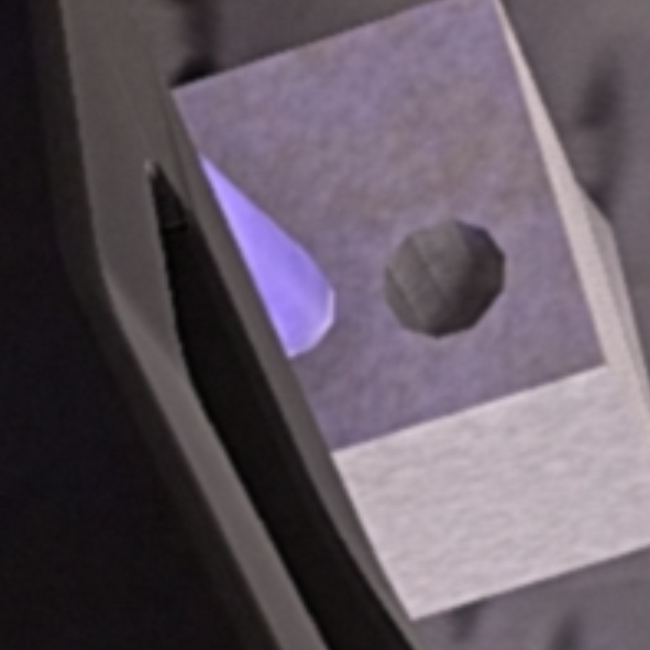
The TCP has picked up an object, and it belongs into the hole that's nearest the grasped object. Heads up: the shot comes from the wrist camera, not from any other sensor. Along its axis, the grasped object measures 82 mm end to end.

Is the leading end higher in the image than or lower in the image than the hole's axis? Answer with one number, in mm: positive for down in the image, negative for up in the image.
3.7

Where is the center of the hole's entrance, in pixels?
(444, 278)

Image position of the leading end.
(293, 316)

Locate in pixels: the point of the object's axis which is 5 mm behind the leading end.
(264, 288)

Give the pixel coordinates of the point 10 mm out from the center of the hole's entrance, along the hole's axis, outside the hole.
(410, 218)

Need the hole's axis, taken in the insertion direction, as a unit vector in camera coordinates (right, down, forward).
[0.23, 0.43, 0.87]

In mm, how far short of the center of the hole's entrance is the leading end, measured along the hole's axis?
4.8 mm

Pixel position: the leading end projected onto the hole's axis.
(428, 250)

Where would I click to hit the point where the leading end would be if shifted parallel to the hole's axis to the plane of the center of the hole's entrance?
(312, 343)
